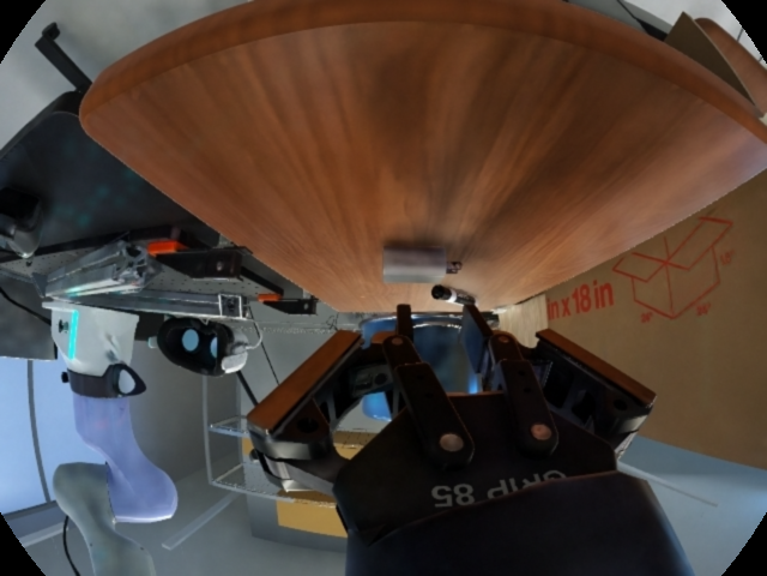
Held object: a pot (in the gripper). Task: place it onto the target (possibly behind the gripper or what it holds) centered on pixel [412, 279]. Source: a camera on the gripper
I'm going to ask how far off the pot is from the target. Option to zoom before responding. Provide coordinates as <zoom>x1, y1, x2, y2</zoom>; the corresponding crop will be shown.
<zoom>320, 210, 520, 410</zoom>
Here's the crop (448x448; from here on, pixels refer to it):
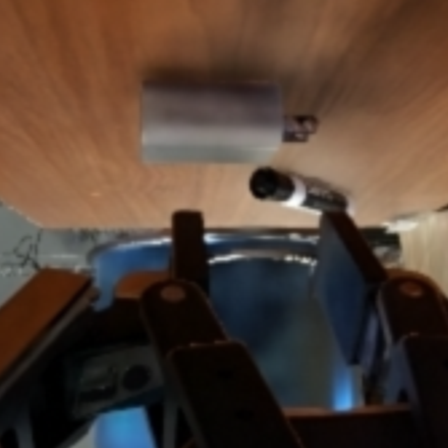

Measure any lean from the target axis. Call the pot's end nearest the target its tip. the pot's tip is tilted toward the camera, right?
no

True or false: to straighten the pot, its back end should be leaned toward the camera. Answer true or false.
false

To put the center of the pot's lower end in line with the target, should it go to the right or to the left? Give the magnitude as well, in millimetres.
6.8 mm left

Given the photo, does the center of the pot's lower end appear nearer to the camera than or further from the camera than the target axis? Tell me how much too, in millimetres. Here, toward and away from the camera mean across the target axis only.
Unclear from this view: probably between 11.0 mm nearer and 7.0 mm further. I'd look again from closer, or from another side.

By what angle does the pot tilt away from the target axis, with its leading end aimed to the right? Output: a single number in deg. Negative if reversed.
-1
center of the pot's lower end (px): (228, 255)
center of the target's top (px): (207, 156)
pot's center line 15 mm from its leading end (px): (229, 299)
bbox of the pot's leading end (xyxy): [85, 225, 371, 275]
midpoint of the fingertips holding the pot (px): (256, 244)
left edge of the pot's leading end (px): (85, 257)
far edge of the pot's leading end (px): (226, 275)
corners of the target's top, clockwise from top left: (139, 145), (282, 146), (266, 165), (138, 164)
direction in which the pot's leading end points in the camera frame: [0.00, -0.96, 0.28]
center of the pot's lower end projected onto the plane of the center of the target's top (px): (226, 155)
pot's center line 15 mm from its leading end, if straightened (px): (228, 299)
